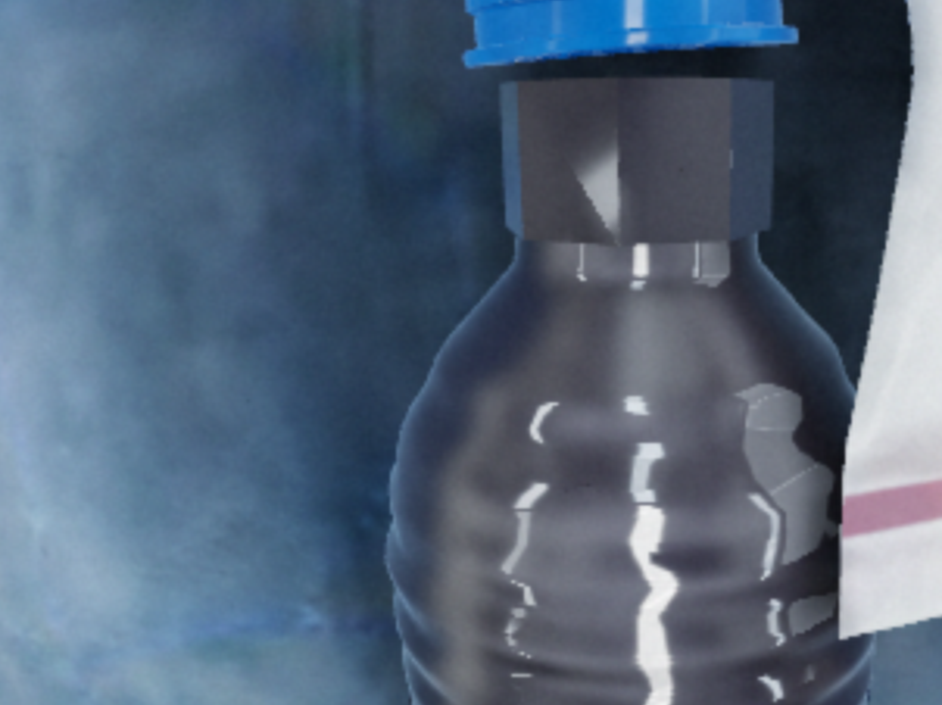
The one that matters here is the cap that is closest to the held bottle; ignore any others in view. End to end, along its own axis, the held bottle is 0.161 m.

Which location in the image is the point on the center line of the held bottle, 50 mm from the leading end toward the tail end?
(638, 541)

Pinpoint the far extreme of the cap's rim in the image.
(631, 51)

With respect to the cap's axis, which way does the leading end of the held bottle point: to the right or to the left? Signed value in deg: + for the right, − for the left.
3.9

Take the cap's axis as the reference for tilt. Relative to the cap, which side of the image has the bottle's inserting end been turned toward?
Right

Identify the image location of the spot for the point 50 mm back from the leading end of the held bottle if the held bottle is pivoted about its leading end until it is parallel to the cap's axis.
(669, 536)

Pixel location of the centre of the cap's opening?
(630, 50)

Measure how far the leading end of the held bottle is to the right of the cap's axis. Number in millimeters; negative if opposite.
0.2

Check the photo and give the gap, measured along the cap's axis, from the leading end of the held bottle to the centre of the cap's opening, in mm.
2.9 mm

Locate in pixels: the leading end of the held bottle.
(634, 78)

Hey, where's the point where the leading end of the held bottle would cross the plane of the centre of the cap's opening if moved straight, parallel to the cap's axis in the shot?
(632, 49)

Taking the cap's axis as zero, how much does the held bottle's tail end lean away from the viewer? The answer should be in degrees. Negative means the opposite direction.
-1.3

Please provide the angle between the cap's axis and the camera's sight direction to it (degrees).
89.1 deg
